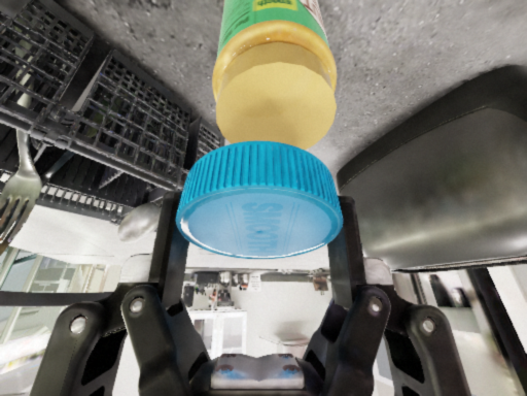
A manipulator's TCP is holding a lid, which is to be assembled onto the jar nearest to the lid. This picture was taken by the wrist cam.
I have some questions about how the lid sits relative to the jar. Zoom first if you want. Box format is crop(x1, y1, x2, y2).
crop(120, 0, 440, 320)
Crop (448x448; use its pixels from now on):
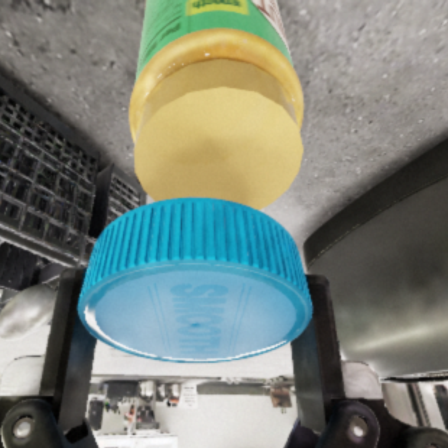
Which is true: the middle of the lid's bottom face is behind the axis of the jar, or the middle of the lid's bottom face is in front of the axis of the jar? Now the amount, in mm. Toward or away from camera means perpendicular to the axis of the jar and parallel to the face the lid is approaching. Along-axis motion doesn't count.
6 mm behind
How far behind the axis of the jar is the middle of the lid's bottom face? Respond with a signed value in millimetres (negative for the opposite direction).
6
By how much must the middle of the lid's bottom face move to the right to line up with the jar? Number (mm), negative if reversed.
9
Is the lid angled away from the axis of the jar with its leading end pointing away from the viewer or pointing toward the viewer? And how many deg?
8.8° away
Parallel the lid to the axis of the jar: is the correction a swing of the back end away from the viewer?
Yes
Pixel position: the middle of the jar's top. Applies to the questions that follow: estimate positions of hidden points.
(217, 171)
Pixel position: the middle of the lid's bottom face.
(196, 275)
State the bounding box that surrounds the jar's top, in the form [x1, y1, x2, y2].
[133, 87, 302, 221]
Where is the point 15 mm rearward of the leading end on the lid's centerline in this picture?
(195, 312)
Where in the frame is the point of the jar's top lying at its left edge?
(135, 174)
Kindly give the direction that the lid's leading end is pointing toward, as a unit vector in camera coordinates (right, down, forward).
[0.00, -0.82, 0.57]
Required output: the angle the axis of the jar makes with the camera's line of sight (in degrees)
44.3
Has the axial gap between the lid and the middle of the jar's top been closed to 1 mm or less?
No
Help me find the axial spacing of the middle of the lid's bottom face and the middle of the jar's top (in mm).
44
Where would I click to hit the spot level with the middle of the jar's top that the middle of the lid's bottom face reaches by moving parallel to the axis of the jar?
(195, 183)
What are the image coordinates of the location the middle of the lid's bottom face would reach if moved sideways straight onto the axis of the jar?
(222, 266)
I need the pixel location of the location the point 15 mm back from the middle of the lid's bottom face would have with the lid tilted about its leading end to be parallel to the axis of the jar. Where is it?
(196, 315)
